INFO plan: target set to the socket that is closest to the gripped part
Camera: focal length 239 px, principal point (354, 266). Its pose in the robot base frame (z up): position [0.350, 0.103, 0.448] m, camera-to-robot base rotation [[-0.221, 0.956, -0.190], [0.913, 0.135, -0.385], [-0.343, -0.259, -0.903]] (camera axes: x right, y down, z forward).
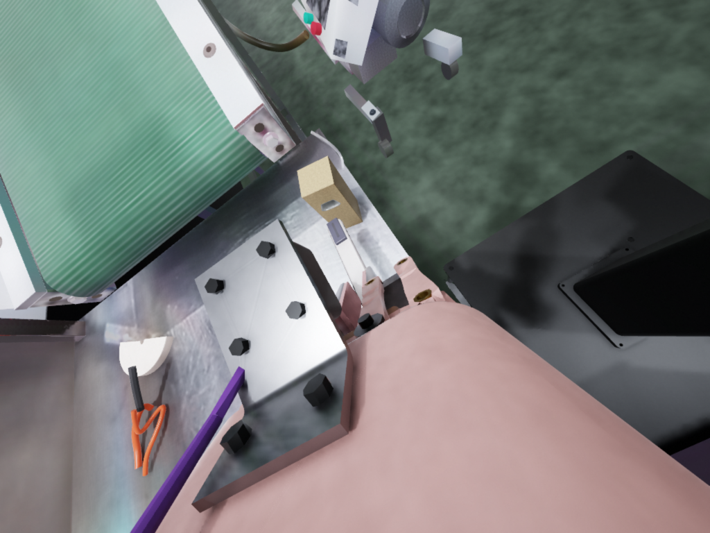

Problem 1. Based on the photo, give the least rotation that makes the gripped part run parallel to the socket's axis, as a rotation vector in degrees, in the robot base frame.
[-5, 9, -14]
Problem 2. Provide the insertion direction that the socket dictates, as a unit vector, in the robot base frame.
[-0.89, -0.45, 0.00]
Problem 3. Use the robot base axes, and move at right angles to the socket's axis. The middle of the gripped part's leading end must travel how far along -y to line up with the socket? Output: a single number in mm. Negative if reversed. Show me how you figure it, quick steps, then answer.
Move right ≈ 0.2 mm, along [-0.42, 0.84, -0.33]
Move to the far side ≈ 3.0 mm, along [0.15, -0.29, -0.94]
y: 0.2 × 0.84 + 3.0 × -0.29 = -0.7 mm
Answer: 0.7
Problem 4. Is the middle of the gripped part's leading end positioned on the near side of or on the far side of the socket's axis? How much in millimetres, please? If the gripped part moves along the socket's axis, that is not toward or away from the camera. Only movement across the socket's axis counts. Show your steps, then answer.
Leading end at (333, 223), socket at (329, 205)
Gap along the axis ≈ 22.9 mm
Pushed straight in, it lands at (328, 203)
Its miss has a component of 1.8 px to the near side
Scale that way ≈ 0.59 px/mm
Offset = 1.8 / 0.59 = 3.1 mm
Answer: Near side, 3.1 mm
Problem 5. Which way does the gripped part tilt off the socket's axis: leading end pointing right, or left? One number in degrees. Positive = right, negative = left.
-10
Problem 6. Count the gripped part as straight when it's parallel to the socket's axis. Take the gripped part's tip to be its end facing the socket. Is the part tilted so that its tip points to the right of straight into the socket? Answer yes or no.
no
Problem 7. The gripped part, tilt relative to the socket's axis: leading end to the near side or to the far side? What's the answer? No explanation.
Far side
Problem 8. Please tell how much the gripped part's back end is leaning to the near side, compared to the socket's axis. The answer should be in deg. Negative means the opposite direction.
14
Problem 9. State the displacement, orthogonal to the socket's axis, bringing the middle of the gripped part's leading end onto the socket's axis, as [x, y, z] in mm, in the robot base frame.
[0.3, -0.7, -2.9]
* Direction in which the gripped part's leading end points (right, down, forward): [-0.36, -0.76, 0.55]
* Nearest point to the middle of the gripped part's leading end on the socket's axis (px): (333, 224)
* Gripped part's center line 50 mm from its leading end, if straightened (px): (342, 270)
